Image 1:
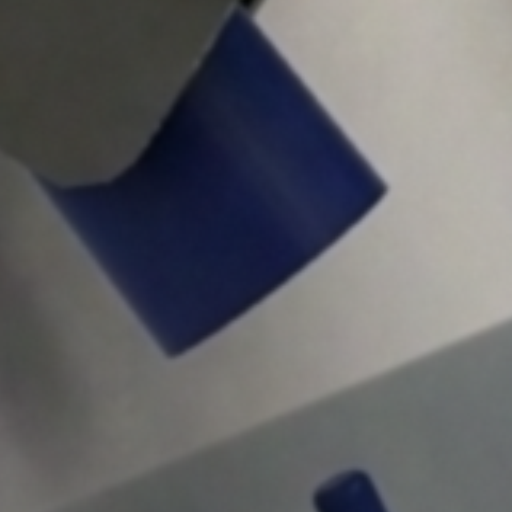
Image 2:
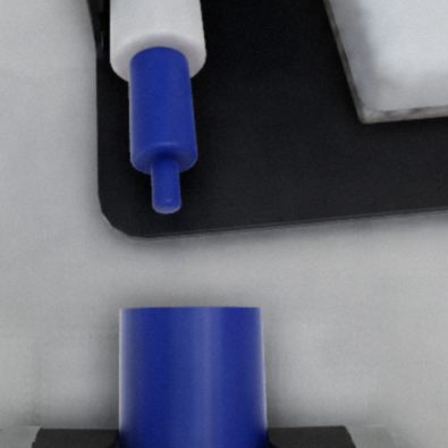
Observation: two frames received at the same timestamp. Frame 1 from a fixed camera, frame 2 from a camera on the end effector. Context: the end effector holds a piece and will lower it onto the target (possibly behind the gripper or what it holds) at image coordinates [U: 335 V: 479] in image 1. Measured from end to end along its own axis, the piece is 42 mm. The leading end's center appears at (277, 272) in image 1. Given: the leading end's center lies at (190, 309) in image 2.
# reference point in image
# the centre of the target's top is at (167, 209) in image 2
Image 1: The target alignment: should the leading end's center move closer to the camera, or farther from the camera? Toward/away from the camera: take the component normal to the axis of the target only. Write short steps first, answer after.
Image 1: leading end at (277, 272), target at (335, 479)
Image 2: leading end at (190, 309), target at (167, 209)
Let g be the gap along the axis, d the offset away from image 1's camera, and s the offset to the right in image 1
s ≈ 3.1 mm
In image 1 it looks 14.2 mm out along the axis: 0.97 g + 0.25 d = 14.2
In image 2 it looks 2.1 mm across the axis (right is positive): -0.96 d - 0.27 s = 2.1
Solving: g = 15.4 mm, d = -3.1 mm
Answer: Farther

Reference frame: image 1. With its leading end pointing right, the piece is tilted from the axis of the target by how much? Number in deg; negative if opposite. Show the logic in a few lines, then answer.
Leading end at (277, 272)
10 mm back along its center line: (185, 154)
If it were straight, that would be at (208, 142)
The difference has a component of 26.4 px left
At about 14.95 px/mm, that's 26.4 / 14.95 = 1.8 mm
Its back end leans asin(1.8 / 10) = 10° that way, so its leading end points right
Answer: 10

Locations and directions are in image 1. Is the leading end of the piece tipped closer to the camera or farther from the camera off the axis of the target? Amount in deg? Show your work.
If it were straight, the piece would be seen about 77° from end-on
It's seen about 85° from end-on
Its back end leans 85 - 77 = 8° farther from the camera, so its leading end points closer to the camera
Answer: 8 degrees closer
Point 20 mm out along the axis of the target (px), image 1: (201, 226)
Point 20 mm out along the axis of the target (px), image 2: (178, 353)
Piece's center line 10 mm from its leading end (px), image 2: (192, 395)
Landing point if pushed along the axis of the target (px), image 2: (180, 199)
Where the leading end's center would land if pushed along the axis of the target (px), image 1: (380, 469)
